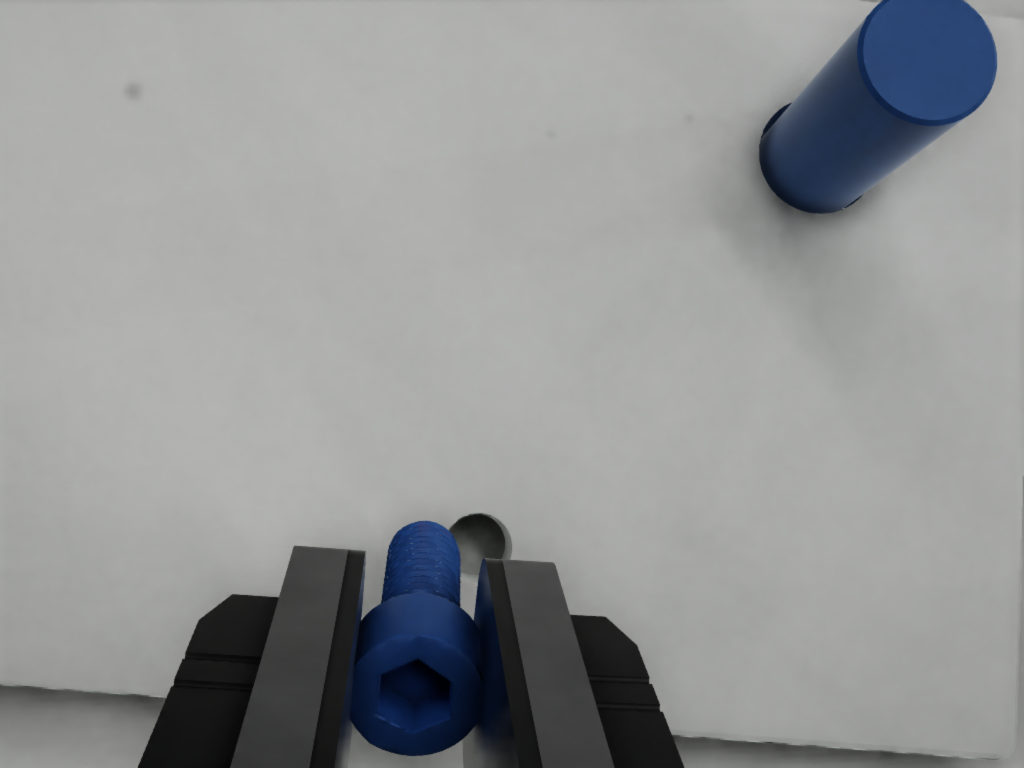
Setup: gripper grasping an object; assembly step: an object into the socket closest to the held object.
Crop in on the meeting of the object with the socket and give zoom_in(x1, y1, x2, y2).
zoom_in(270, 370, 630, 730)
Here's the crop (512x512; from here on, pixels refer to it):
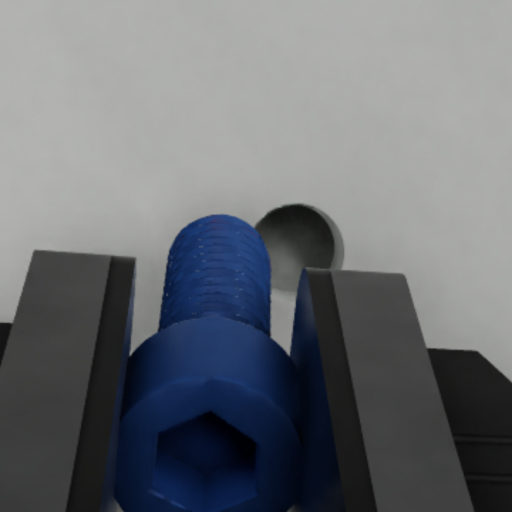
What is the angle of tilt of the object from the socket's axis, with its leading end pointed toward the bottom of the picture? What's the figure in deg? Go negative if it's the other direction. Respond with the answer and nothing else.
-24.6
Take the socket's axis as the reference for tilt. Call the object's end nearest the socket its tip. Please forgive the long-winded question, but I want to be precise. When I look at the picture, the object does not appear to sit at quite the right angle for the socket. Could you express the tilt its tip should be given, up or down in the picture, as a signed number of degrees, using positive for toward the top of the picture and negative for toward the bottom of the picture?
-24.6°
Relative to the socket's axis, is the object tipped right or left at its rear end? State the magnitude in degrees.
0.8° left
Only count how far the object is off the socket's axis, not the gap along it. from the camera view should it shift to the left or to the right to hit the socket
to the right
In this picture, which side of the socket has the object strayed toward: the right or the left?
It has strayed toward the left.
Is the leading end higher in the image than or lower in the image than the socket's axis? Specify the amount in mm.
0.2 mm higher
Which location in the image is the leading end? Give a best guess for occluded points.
[219, 261]
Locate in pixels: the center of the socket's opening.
[295, 252]
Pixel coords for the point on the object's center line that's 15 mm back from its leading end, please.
[212, 358]
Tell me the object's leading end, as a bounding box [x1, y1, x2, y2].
[167, 214, 271, 307]
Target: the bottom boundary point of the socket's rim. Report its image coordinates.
[295, 301]
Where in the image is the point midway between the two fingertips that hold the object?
[206, 442]
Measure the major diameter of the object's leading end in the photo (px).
104
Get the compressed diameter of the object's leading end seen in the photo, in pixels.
92
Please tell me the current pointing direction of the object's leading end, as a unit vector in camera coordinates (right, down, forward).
[-0.04, -0.31, 0.95]
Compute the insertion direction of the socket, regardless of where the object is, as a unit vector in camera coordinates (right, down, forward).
[-0.06, 0.11, 0.99]
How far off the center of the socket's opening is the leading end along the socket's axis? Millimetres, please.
Unclear when looking along the axis: about 10 to 26 mm. A look from the side would settle it.
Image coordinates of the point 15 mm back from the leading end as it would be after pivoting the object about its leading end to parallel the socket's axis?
[216, 269]
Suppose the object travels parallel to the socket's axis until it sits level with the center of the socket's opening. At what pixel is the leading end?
[223, 250]
